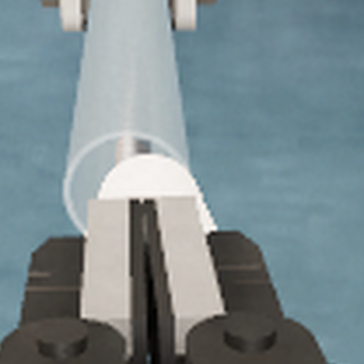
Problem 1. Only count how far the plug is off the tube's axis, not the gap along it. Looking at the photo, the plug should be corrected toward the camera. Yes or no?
No
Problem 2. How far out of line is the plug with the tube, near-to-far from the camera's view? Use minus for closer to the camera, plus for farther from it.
-3 mm
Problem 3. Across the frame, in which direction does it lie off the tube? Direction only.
right
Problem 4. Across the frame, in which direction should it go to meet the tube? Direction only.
left
